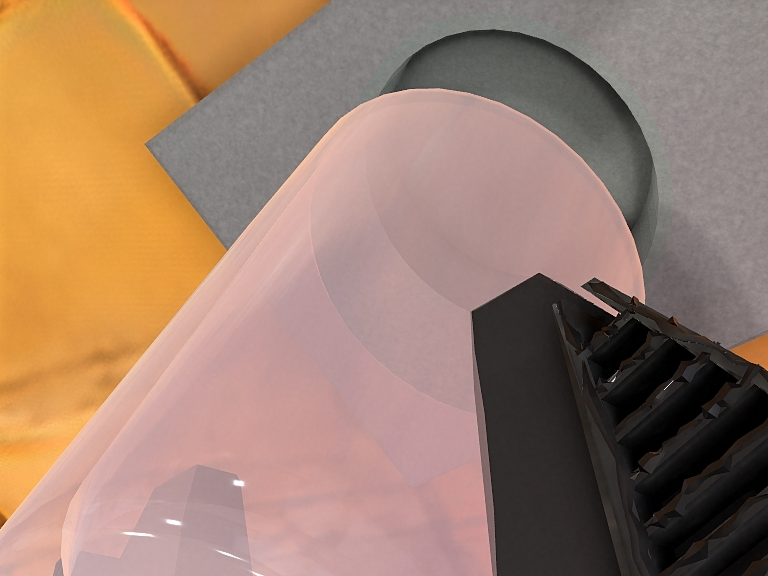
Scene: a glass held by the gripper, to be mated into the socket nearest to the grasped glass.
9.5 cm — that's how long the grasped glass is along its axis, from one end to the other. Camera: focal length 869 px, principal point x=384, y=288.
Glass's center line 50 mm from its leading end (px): x=380, y=450
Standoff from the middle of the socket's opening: 43 mm
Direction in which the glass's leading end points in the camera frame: [0.29, -0.47, 0.83]

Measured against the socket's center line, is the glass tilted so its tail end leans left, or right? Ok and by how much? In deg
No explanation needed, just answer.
Left, 3°

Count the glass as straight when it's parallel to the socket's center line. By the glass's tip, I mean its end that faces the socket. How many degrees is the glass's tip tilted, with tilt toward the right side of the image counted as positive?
3°
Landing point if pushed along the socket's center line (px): x=494, y=185
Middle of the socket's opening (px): x=508, y=188

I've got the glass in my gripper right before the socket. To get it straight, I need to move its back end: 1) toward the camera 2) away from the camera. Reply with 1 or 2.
1

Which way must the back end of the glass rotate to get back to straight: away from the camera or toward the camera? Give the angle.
Toward the camera, 4°
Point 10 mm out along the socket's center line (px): x=503, y=205
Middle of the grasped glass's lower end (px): x=465, y=268
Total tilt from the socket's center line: 5°
